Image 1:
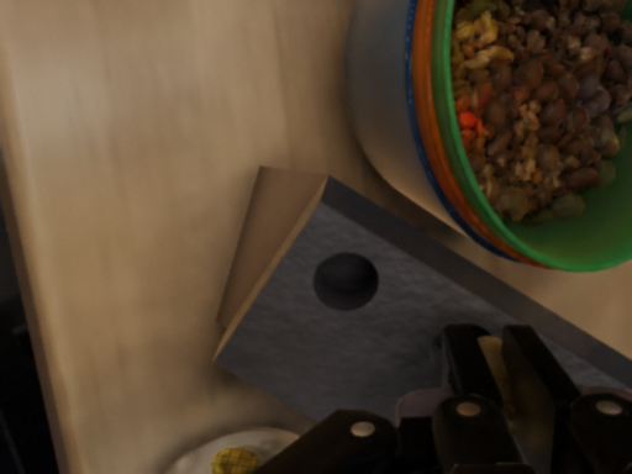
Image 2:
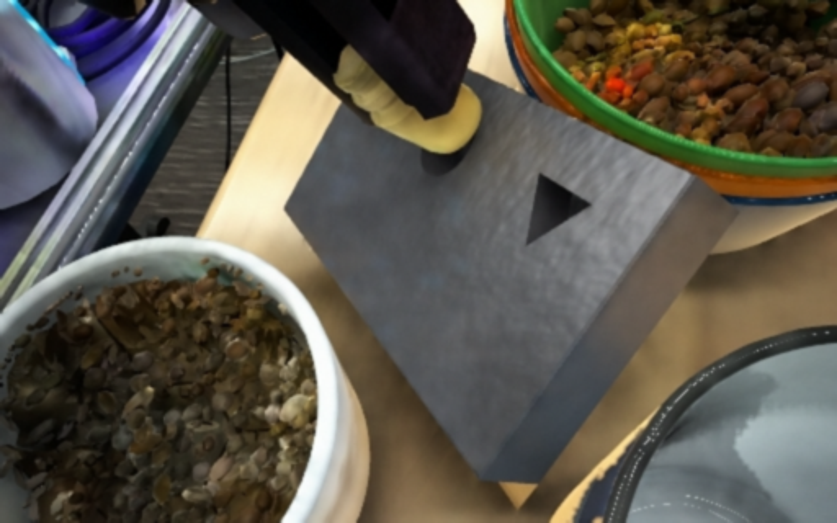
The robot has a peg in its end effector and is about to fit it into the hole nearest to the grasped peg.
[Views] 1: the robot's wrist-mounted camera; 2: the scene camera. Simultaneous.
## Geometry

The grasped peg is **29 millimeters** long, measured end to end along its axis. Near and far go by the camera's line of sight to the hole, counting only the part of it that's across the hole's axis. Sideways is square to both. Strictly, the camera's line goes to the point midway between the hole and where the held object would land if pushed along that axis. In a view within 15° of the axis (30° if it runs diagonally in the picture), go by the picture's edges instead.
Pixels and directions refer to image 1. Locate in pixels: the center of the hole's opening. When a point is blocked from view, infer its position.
(462, 351)
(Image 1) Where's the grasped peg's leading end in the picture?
(485, 354)
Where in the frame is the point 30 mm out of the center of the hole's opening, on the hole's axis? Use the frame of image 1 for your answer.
(468, 433)
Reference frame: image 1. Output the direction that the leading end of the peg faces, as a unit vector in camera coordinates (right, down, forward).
[0.13, -0.49, 0.86]
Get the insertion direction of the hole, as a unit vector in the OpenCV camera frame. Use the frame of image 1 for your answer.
[0.14, -0.45, 0.88]
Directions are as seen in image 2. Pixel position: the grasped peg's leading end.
(459, 124)
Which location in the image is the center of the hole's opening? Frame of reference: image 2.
(448, 139)
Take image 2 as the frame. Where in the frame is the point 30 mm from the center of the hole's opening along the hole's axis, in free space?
(335, 73)
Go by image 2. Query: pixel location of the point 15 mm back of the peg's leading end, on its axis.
(405, 94)
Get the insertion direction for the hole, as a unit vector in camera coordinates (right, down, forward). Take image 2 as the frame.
[0.72, 0.28, 0.64]
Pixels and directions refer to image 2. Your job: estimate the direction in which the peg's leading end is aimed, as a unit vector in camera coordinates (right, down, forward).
[0.72, 0.23, 0.65]
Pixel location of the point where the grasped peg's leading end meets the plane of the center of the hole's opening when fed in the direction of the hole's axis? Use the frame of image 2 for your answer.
(467, 129)
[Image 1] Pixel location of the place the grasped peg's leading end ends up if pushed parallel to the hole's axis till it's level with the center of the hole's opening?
(484, 348)
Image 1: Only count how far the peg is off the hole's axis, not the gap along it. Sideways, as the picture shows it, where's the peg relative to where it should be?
Too far right
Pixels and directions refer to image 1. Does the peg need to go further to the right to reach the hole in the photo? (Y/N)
N
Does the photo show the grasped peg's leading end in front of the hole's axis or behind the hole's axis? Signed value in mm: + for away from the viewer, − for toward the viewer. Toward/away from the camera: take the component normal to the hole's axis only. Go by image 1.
-0.3
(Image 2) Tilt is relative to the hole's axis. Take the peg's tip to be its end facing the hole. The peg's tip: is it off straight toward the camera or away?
Away, by 2°.
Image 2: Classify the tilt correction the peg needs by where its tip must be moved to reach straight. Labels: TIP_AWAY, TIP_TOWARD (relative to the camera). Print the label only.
TIP_TOWARD
